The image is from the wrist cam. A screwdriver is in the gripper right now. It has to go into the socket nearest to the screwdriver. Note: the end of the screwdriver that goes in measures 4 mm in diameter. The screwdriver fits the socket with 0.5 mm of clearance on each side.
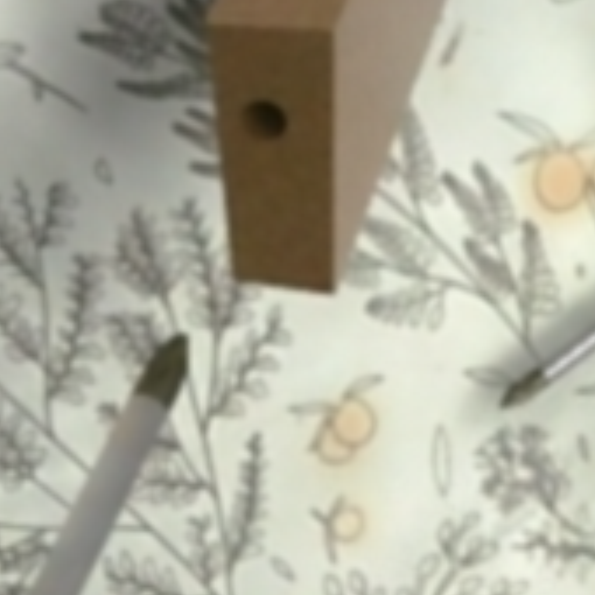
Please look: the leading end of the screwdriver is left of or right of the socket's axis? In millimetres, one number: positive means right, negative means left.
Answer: +1.5
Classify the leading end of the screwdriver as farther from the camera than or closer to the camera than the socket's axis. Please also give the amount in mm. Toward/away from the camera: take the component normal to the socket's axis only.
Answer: Farther, 0.1 mm
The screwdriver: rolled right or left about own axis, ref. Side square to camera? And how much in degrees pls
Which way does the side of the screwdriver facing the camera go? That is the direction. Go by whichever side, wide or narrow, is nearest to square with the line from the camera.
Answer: Left, 24°
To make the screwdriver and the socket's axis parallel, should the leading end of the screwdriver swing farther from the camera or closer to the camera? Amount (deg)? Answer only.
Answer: Farther, 3°
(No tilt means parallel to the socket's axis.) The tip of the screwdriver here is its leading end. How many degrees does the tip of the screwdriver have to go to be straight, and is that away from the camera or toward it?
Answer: 3°, away from the camera
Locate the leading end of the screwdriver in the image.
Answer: (184, 335)
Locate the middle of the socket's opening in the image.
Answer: (263, 120)
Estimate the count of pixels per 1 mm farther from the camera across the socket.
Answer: 7.7
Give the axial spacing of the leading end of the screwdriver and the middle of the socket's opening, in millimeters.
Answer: 29.2 mm
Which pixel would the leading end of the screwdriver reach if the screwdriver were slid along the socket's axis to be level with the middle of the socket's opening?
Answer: (276, 127)
